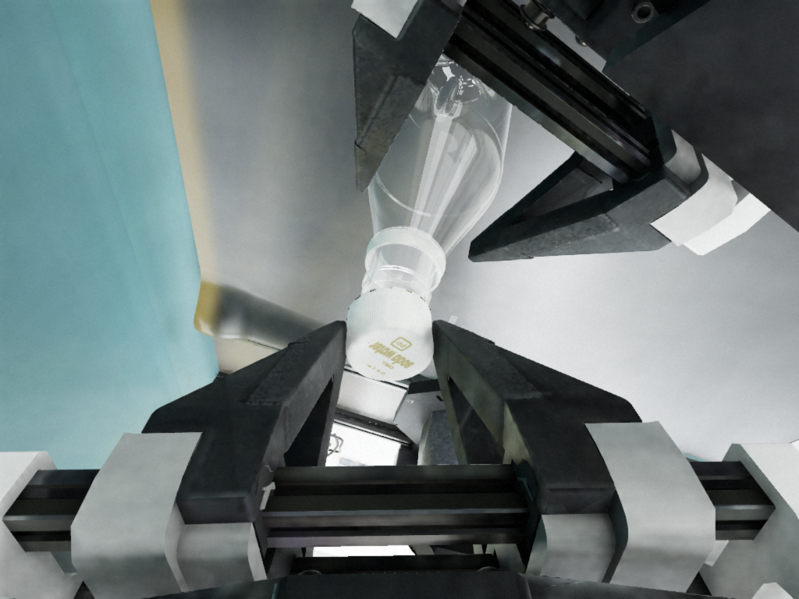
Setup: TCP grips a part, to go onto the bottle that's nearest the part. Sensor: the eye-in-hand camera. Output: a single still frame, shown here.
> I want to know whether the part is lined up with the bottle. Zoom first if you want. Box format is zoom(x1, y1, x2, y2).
zoom(330, 240, 460, 370)
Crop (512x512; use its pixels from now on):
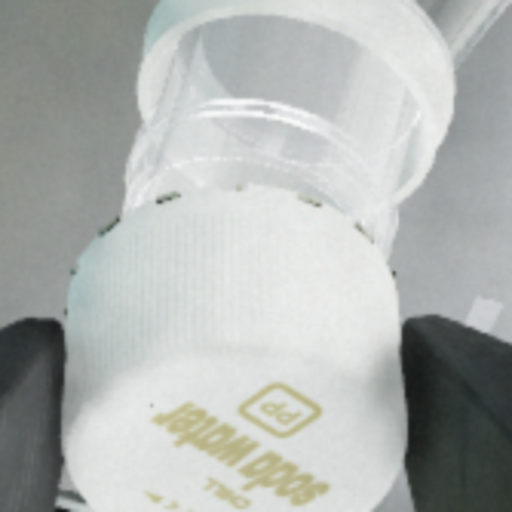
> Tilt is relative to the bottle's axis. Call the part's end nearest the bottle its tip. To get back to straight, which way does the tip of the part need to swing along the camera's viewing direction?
Toward the camera
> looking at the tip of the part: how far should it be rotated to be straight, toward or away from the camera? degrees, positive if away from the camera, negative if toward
-8°
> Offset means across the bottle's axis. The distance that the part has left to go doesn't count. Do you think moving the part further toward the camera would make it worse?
No
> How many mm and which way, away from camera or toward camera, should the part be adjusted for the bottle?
1.7 mm toward the camera.
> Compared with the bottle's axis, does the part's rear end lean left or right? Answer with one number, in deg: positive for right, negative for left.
13
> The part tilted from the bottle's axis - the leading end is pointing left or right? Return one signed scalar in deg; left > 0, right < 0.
13
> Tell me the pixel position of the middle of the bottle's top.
(248, 240)
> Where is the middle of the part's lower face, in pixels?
(232, 303)
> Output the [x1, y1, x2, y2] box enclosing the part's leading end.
[67, 180, 398, 410]
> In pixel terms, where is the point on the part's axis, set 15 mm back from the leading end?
(234, 429)
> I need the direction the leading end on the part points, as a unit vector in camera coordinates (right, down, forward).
[-0.03, -0.70, 0.71]
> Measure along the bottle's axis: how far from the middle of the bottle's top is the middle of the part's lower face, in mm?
6.3 mm
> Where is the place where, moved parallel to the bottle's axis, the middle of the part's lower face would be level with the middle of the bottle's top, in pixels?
(248, 251)
